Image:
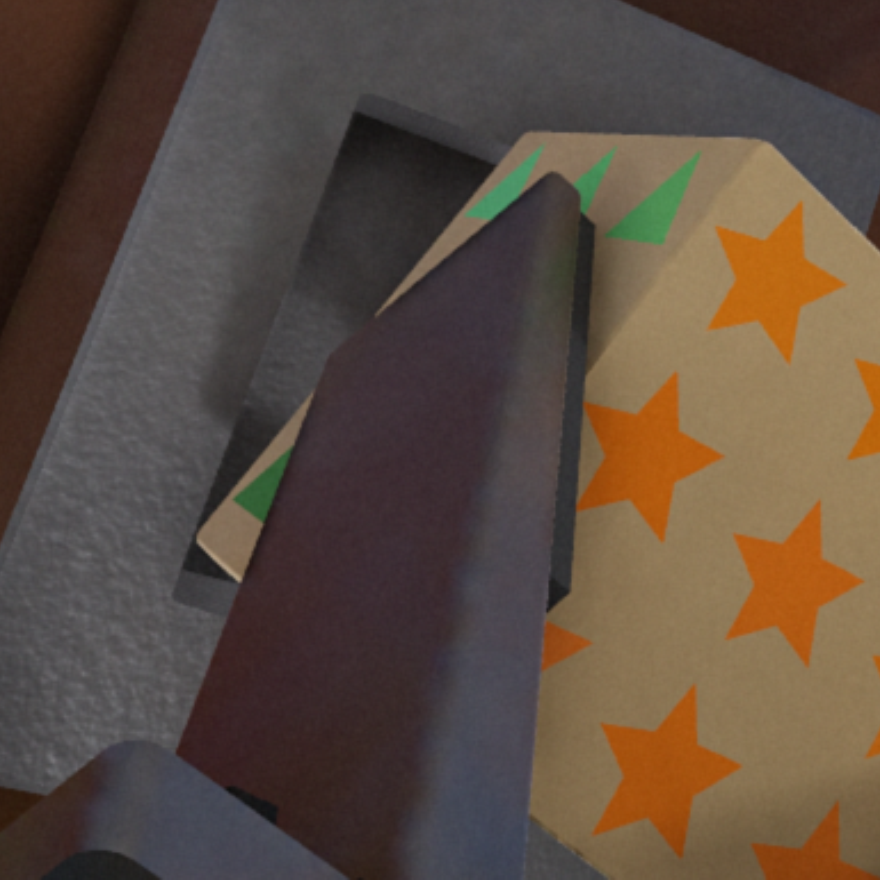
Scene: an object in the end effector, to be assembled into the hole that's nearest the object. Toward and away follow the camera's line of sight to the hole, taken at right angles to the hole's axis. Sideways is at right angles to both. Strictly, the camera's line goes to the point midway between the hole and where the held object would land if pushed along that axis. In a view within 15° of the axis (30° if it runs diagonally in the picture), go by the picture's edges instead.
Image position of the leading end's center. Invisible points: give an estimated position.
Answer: x=546, y=475

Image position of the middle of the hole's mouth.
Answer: x=501, y=411

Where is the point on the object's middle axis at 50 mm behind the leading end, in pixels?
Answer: x=765, y=572

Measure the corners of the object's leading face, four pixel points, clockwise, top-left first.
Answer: x=526, y=127, x=843, y=423, x=566, y=826, x=190, y=539

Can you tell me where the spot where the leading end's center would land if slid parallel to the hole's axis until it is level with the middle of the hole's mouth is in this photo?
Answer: x=501, y=456

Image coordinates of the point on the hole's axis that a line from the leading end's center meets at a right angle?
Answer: x=546, y=428

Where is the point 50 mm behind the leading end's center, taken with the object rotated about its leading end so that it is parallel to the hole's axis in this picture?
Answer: x=767, y=571

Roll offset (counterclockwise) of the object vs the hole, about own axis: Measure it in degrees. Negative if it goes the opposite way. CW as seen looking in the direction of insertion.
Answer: -21

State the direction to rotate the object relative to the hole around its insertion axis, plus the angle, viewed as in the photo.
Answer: counterclockwise, 21°

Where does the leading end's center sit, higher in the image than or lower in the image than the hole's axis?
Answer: Lower

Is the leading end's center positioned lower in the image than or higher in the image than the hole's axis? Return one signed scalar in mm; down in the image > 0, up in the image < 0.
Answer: 4.7

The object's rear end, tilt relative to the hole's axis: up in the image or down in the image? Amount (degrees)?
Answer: 0°
